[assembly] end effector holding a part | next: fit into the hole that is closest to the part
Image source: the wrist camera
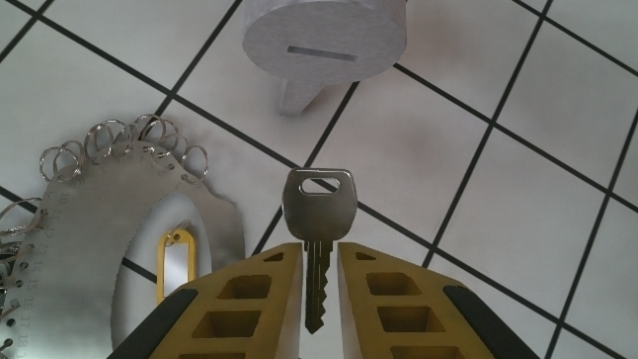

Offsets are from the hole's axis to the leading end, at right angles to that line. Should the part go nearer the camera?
No
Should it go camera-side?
No.
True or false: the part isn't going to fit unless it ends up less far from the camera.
False
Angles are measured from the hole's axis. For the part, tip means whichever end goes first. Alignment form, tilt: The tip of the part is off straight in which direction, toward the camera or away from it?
The tip is off straight by 5° toward the camera.
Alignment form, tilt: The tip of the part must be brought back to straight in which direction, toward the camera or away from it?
The tip must be brought back 5° away from the camera.
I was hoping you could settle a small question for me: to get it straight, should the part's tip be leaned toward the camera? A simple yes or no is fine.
No
